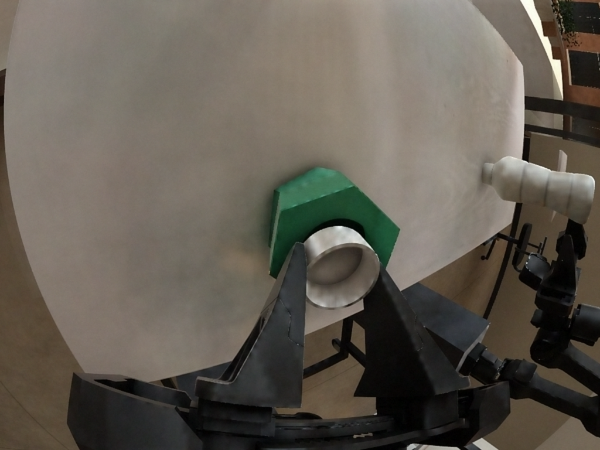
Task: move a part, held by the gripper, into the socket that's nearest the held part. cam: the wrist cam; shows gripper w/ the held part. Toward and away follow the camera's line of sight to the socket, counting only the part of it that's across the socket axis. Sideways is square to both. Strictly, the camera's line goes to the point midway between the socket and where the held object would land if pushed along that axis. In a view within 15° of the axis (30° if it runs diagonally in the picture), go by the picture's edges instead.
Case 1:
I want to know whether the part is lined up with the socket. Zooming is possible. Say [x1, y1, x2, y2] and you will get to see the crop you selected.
[240, 160, 410, 330]
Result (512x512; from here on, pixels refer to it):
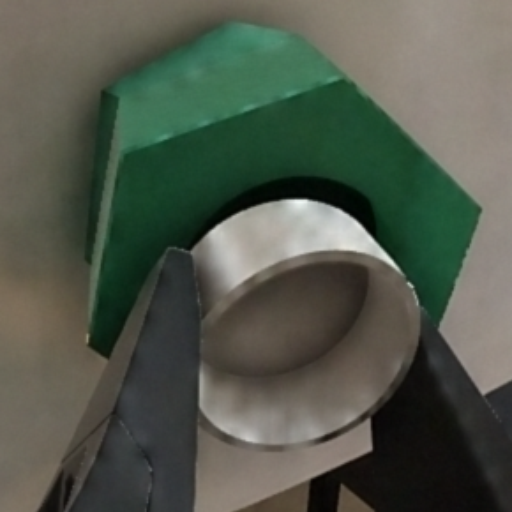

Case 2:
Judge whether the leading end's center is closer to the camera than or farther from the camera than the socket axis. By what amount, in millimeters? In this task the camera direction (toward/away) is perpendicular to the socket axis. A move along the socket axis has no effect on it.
1.3 mm closer

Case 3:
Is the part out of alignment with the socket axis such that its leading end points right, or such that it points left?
Left

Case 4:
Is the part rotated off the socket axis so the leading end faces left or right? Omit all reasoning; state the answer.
Left

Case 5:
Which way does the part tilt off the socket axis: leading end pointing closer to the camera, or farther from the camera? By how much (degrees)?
4 deg closer

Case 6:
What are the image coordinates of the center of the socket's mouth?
(288, 281)

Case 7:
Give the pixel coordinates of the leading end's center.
(272, 292)

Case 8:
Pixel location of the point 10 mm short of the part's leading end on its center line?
(288, 325)

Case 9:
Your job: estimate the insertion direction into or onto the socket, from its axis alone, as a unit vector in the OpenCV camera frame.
[-0.08, -0.39, 0.92]

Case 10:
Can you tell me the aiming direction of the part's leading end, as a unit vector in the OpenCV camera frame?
[-0.16, -0.43, 0.89]

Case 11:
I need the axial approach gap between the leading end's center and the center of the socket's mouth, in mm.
3.9

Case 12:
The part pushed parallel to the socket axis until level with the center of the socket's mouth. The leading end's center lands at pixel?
(268, 281)

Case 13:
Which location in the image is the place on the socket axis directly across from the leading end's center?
(292, 291)
